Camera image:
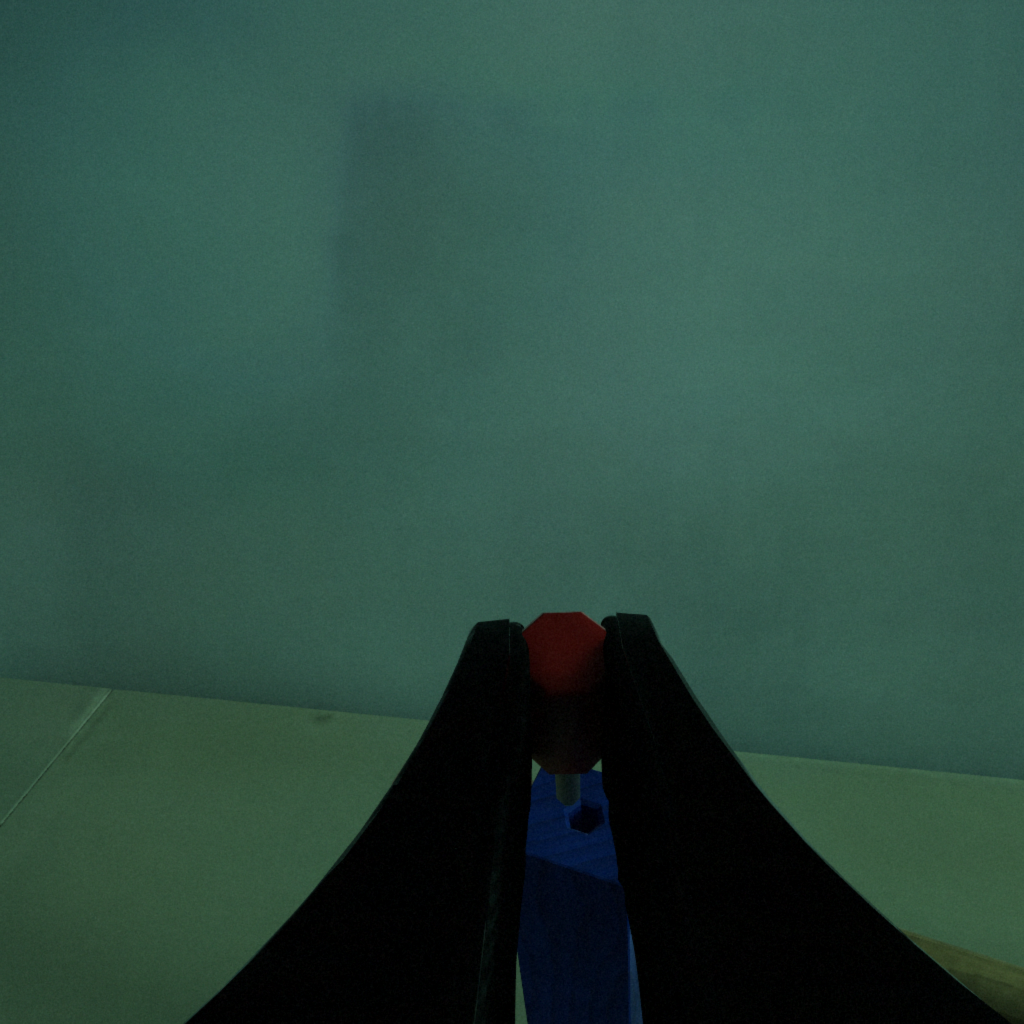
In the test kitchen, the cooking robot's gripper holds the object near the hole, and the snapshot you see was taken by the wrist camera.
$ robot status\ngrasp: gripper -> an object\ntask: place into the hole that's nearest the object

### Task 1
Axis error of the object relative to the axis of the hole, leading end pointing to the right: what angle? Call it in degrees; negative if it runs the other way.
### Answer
-1
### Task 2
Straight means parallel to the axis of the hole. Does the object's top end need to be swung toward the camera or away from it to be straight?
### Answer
The top end needs to be swung away from the camera.
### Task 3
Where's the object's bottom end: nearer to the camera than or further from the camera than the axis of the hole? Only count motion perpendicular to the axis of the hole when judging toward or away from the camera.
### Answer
Nearer
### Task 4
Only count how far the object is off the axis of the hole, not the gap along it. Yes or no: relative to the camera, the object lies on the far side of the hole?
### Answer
No
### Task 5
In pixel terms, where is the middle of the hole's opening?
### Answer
x=584, y=816
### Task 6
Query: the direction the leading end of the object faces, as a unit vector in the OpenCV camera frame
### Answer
[0.06, 0.66, 0.75]
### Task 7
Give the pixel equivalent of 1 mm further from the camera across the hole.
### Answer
4.6
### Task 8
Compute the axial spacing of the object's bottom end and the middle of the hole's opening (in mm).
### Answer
13.0 mm
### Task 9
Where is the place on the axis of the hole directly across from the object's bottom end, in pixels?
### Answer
x=581, y=769
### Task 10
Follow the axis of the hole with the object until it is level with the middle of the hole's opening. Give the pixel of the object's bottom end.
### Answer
x=571, y=847
